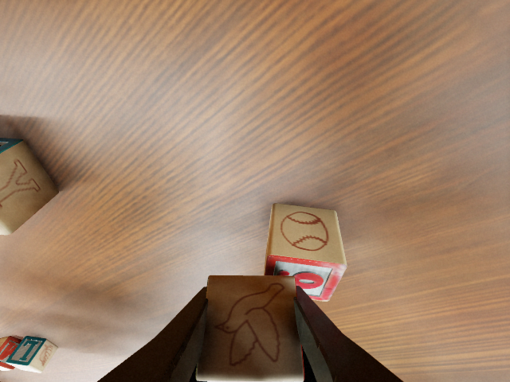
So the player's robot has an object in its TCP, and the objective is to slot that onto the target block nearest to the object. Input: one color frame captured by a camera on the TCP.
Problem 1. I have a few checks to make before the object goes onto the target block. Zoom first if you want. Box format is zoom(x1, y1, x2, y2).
zoom(180, 112, 450, 382)
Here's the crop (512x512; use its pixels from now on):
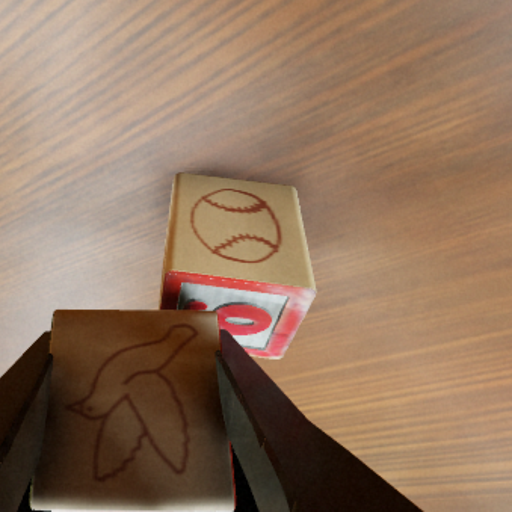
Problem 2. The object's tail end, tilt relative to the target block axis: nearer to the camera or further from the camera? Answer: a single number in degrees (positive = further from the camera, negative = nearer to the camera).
13
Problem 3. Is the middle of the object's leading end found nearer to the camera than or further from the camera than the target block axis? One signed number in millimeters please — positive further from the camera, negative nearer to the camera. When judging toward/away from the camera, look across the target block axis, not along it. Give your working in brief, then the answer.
Leading end at (136, 331), target block at (228, 320)
Gap along the axis ≈ 5.1 mm
Pushed straight on, it lands at (139, 309)
Its miss has a component of 2.4 px nearer to the camera
Scale that way ≈ 2.49 px/mm
Offset = 2.4 / 2.49 = 1.0 mm
=> -1.0
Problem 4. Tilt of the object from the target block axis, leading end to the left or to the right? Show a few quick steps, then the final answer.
Leading end at (136, 331)
20 mm back along its center line: (134, 443)
If it were straight, that would be at (121, 437)
The difference has a component of 11.3 px to the right
At about 5.54 px/mm, that's 11.3 / 5.54 = 2.0 mm
Its tail end leans asin(2.0 / 20) = 6° that way, so its leading end points to the left
=> left
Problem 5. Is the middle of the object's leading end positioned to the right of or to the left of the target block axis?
left
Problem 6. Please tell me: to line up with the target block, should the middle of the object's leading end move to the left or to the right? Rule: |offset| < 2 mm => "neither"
right
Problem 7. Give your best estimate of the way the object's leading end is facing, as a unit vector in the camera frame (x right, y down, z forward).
[0.01, -0.79, 0.61]
